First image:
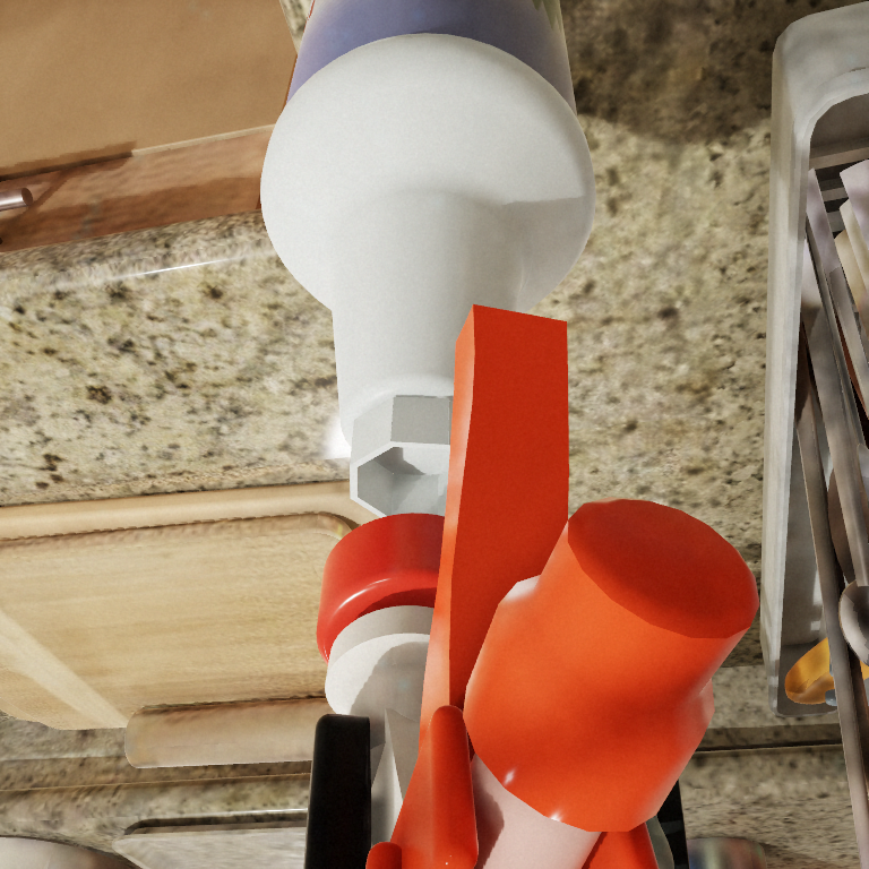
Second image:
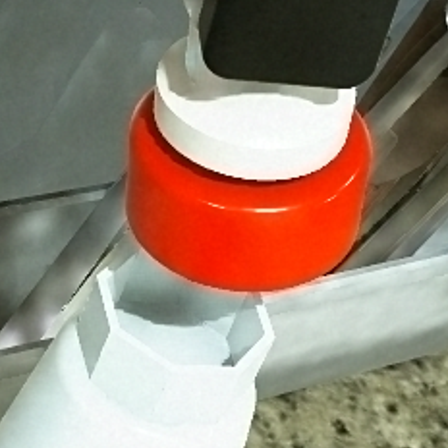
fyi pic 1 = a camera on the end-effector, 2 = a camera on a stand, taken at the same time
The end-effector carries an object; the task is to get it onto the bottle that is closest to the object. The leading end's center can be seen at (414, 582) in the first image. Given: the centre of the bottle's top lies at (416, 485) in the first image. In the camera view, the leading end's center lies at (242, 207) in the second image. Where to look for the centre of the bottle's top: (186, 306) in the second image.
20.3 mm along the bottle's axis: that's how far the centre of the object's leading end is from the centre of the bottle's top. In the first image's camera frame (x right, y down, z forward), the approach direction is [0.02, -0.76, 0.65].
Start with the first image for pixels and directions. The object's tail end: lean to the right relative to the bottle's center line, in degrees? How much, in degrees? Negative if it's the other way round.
+2
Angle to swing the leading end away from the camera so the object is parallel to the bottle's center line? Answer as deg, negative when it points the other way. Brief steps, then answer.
If it were straight, the object would be seen about 59° from end-on
It's seen about 45° from end-on
Its tail end leans 59 - 45 = 14° nearer to the camera, so its leading end points further from the camera
Answer: -14
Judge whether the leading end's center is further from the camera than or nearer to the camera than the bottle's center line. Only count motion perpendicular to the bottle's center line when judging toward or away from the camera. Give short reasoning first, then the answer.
The first image: leading end at (414, 582), bottle at (416, 485)
The second image: leading end at (242, 207), bottle at (186, 306)
Let g be the gap along the axis, d the offset away from the first image's camera, and s the offset to the right in the first image
s ≈ 0.3 mm
In the first image it looks 17.4 mm out along the axis: 0.8 g + 0.6 d = 17.4
In the second image it looks 1.5 mm across the axis (right is positive): 0.85 d - 0.52 s = 1.5
Solving: g = 20.3 mm, d = 1.9 mm
Answer: further
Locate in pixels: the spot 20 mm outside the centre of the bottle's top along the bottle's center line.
(413, 575)
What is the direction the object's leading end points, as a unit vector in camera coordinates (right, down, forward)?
[-0.02, -0.59, 0.81]
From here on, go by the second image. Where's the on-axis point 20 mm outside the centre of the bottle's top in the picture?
(230, 209)
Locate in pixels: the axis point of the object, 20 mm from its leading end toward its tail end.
(256, 98)
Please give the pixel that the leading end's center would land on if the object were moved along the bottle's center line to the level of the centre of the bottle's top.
(198, 305)
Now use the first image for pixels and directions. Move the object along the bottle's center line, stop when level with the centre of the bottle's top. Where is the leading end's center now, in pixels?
(418, 491)
